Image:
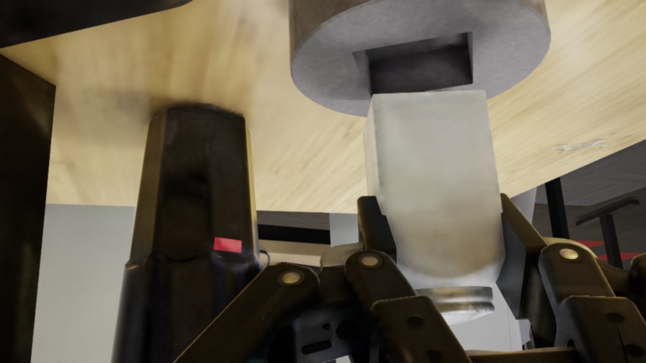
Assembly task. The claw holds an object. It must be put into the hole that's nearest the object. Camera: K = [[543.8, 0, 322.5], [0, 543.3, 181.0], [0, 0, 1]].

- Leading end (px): [418, 112]
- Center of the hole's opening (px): [416, 69]
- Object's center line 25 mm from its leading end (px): [426, 185]
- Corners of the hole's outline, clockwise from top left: [351, 52], [472, 31], [473, 83], [371, 99]
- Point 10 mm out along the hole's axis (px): [419, 97]
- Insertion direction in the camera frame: [-0.04, -0.96, 0.29]
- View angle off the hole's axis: 62°
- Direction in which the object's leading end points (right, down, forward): [-0.05, -0.96, 0.27]
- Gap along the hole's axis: 12.6 mm
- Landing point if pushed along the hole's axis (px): [415, 78]
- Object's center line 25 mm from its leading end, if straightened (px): [426, 185]

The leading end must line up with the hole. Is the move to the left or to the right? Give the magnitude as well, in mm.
0.6 mm right

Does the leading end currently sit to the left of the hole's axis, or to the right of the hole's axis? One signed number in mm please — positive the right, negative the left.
-0.6

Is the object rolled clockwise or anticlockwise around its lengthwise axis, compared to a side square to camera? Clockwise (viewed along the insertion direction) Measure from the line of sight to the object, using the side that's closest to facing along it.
Clockwise

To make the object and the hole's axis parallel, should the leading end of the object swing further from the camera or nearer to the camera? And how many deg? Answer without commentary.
1° further

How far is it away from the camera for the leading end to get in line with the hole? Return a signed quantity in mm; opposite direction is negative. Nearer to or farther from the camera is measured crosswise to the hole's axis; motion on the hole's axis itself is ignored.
-6.7

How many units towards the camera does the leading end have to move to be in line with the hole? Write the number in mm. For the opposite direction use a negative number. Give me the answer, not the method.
6.7

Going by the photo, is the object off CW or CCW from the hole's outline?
It's off 16° CW.
